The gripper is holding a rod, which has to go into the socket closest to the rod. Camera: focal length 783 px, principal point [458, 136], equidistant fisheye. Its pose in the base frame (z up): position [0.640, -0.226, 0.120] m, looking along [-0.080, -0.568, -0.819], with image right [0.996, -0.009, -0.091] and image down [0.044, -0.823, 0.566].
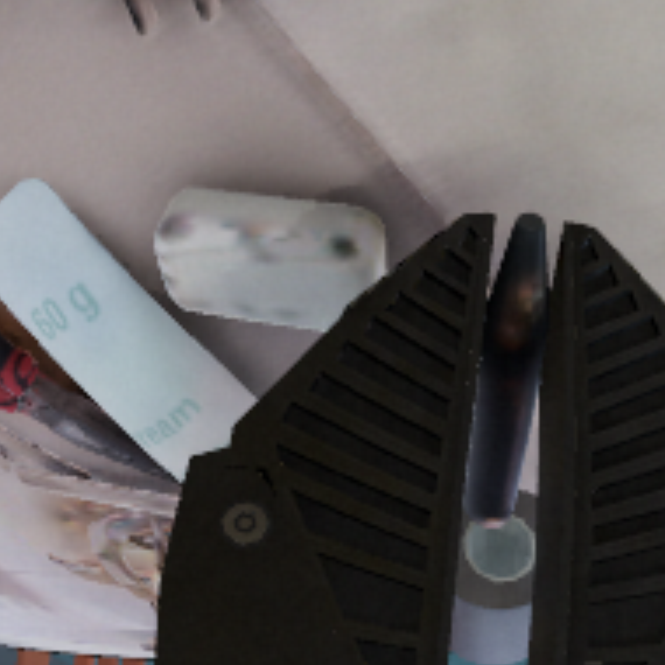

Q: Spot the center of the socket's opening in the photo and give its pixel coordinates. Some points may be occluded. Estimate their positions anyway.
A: [500, 545]
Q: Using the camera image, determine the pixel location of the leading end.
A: [487, 506]
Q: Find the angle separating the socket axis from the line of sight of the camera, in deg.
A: 25.5°
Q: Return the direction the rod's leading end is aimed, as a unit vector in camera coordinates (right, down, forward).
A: [-0.05, 0.82, 0.56]
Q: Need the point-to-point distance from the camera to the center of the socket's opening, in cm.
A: 18.3 cm
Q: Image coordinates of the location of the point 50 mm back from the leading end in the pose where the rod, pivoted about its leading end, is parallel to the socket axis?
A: [493, 352]
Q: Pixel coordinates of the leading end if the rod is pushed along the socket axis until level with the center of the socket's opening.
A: [485, 551]
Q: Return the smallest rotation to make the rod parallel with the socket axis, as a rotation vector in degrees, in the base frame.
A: [1, 0, 3]
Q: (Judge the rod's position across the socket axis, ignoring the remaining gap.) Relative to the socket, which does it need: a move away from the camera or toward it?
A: away
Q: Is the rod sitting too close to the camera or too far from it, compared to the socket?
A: Too close
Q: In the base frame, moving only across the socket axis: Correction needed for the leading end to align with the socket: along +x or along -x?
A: +x
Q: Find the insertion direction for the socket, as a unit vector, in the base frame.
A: [0.00, -1.00, 0.00]
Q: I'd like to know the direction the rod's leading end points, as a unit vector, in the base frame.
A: [-0.06, -1.00, 0.01]
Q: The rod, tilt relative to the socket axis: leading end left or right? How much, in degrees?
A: Left, 3.3°
